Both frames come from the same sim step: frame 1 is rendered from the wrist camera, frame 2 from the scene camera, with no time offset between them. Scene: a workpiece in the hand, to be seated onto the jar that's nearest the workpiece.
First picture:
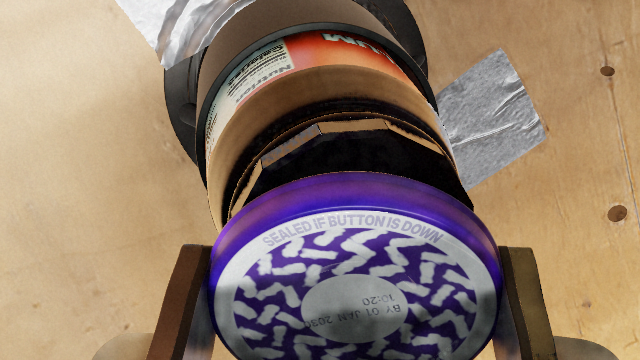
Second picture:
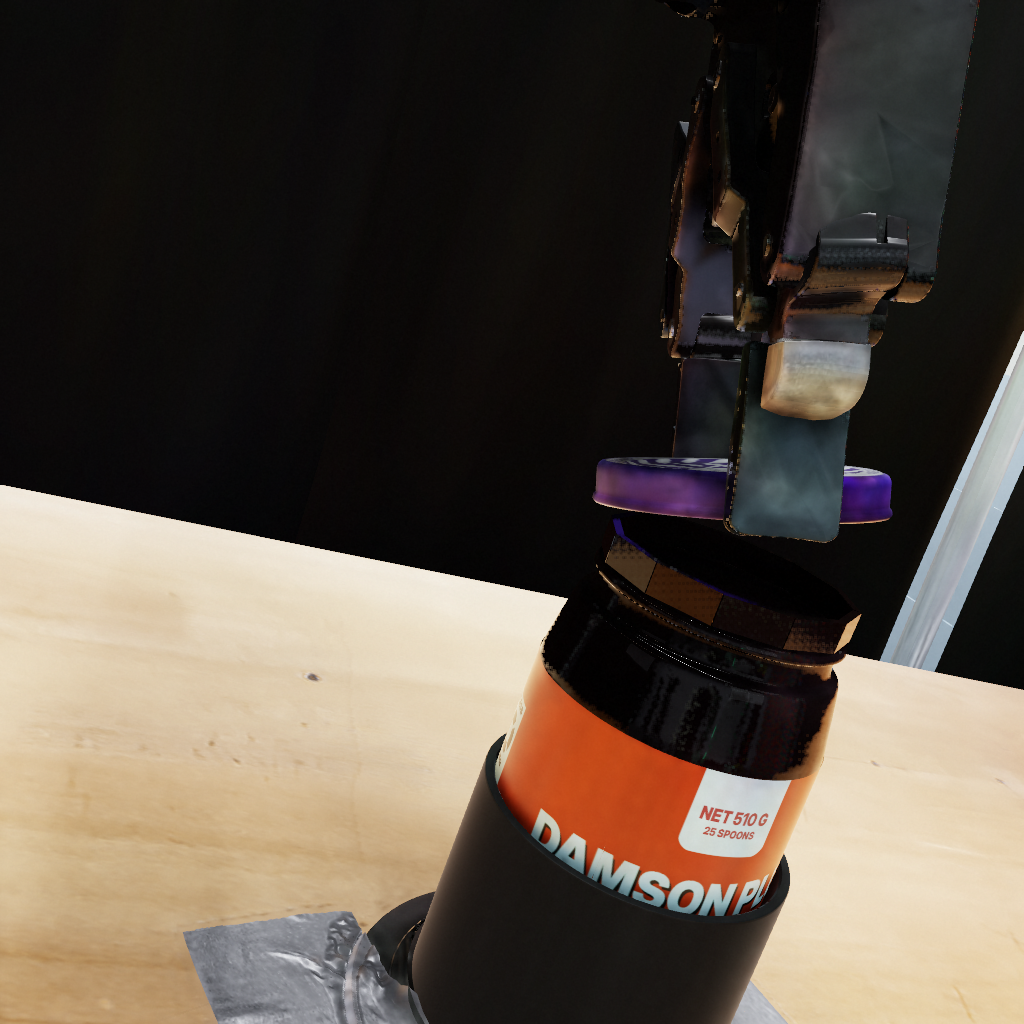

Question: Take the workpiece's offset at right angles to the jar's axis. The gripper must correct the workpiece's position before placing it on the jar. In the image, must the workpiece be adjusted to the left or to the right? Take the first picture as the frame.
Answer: To the right
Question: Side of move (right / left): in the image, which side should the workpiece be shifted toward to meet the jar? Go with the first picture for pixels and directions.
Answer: Right
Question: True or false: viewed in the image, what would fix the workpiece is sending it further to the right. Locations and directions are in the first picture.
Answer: True
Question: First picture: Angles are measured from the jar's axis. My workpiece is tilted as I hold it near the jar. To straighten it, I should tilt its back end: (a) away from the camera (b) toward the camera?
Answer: b
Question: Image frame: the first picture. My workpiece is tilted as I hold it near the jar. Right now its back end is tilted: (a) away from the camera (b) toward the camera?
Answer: a
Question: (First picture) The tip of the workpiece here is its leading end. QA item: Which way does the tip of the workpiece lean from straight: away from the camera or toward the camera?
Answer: The tip leans 13° toward the camera.
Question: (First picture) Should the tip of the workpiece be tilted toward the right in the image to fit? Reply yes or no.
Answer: no
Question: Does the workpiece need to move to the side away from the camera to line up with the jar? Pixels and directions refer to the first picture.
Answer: No
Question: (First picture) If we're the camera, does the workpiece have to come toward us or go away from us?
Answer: toward us
